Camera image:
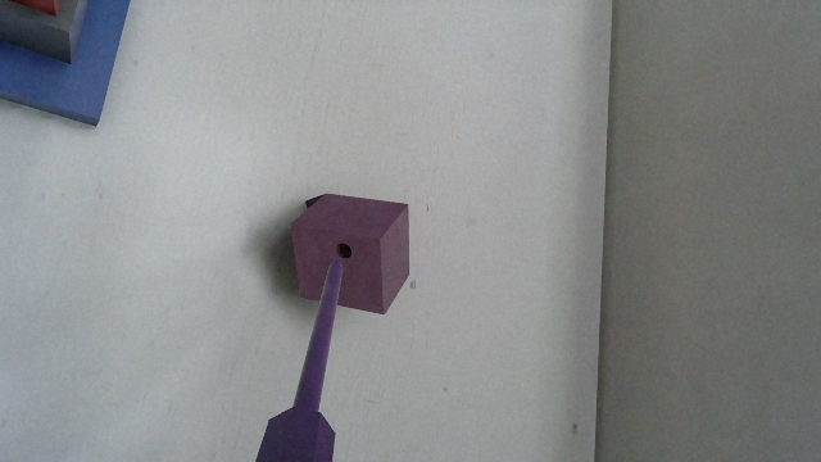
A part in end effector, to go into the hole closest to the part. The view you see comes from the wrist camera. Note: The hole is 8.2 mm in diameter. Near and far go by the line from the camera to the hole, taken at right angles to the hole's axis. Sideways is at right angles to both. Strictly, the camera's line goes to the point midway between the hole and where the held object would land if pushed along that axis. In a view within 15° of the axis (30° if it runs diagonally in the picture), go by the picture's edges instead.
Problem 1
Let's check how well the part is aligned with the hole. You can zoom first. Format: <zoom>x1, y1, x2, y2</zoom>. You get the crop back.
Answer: <zoom>280, 180, 410, 310</zoom>
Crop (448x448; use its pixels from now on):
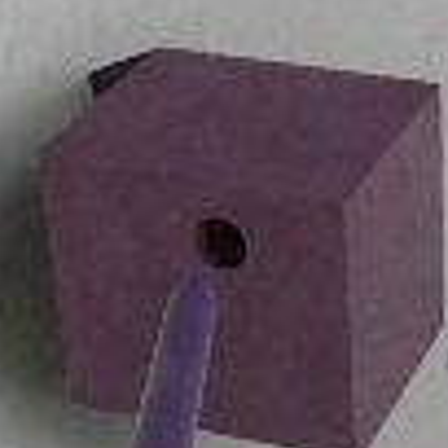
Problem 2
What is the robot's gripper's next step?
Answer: Swing the part's back end 9° left and 25° away from the camera, pivoting on its leading end. Move the part 4 mm away from the camera. Then guide it straight in.
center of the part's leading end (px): [199, 272]
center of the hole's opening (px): [219, 243]
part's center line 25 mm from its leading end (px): [185, 339]
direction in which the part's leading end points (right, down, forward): [-0.07, -0.25, 0.97]
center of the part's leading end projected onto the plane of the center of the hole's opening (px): [239, 227]
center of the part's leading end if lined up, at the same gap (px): [178, 289]
